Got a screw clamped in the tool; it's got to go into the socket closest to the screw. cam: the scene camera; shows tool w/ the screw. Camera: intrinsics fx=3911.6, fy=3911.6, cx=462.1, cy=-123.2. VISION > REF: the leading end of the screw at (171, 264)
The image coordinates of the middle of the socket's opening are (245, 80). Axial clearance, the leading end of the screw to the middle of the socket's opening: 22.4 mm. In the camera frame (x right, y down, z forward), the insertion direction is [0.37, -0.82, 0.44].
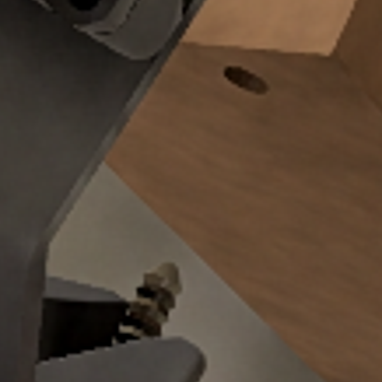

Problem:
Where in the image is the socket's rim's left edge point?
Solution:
(223, 69)

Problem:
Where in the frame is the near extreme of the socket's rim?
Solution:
(249, 71)

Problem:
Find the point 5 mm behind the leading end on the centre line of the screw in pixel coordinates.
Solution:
(149, 310)

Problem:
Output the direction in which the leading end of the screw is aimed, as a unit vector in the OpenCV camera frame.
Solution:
[0.38, -0.84, 0.39]

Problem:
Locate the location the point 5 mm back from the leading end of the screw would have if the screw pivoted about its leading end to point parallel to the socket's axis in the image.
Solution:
(150, 309)

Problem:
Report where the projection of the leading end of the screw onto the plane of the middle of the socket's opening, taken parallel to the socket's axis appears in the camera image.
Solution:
(261, 71)

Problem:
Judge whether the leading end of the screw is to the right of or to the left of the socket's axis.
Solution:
right

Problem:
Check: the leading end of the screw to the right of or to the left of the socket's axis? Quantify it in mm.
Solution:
right, 1.0 mm

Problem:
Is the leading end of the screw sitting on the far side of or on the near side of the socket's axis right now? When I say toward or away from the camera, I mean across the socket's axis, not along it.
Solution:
near side

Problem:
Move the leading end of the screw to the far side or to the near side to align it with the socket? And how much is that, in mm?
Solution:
far side, 3.9 mm

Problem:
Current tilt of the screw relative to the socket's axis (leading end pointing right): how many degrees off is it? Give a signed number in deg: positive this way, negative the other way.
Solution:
0

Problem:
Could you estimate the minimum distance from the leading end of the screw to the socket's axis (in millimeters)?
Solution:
4.0 mm
